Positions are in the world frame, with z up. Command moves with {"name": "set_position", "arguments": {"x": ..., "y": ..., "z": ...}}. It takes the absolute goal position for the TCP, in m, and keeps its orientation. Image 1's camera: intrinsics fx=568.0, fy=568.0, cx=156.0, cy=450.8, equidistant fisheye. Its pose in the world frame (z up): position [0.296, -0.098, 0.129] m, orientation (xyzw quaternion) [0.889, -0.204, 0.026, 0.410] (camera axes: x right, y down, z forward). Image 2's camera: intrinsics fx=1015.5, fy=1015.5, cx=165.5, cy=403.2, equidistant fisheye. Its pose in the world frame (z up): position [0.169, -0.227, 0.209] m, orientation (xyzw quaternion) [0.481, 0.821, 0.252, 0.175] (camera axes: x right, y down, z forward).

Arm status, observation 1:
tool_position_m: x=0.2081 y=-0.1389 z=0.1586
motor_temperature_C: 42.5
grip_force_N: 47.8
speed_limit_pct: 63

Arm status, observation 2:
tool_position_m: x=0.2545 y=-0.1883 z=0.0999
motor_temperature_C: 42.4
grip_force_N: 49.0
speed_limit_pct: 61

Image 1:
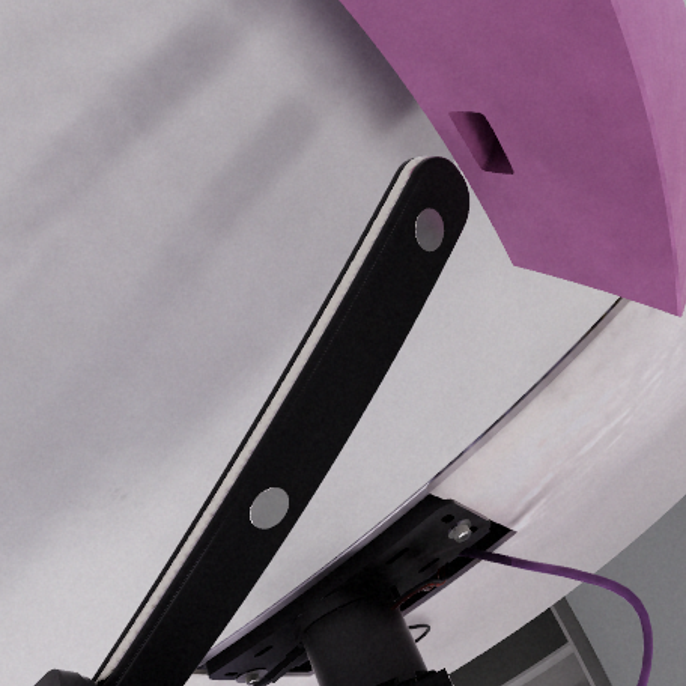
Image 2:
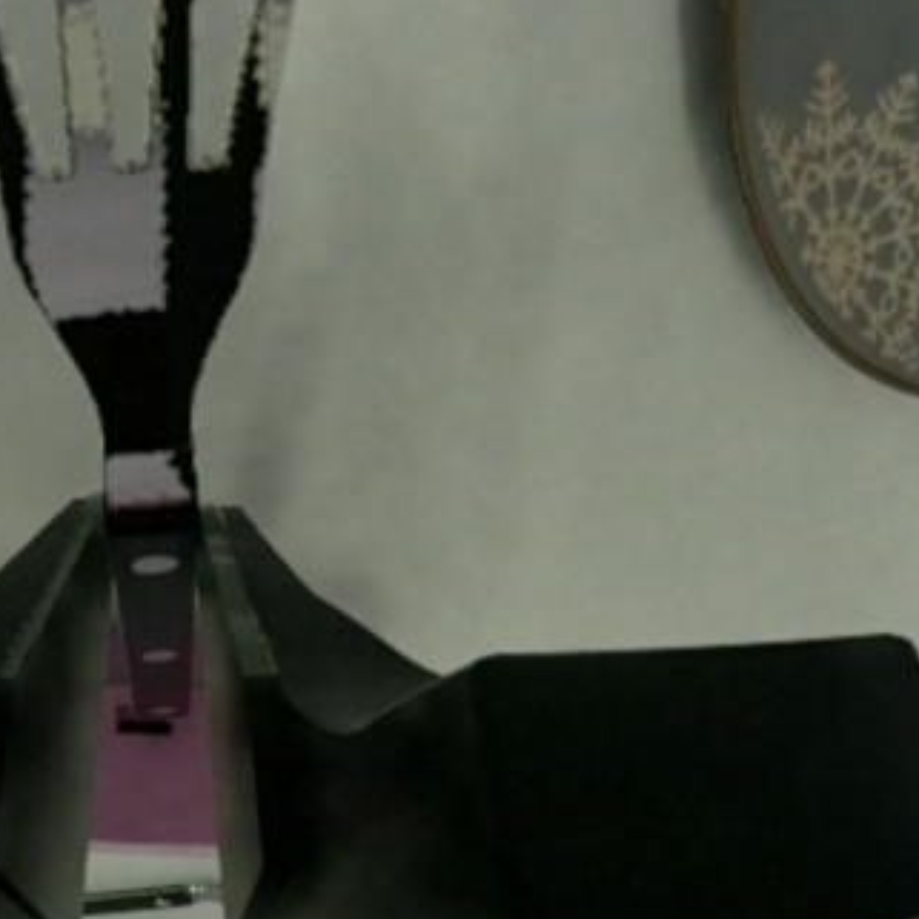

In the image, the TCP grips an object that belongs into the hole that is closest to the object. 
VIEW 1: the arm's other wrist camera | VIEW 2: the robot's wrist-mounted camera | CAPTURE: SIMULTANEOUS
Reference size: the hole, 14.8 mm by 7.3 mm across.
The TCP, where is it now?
x=0.2545 y=-0.1883 z=0.0999
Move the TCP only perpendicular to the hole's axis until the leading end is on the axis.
{"name": "set_position", "arguments": {"x": 0.2568, "y": -0.1924, "z": 0.1002}}
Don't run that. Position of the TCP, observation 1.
x=0.2081 y=-0.1389 z=0.1586
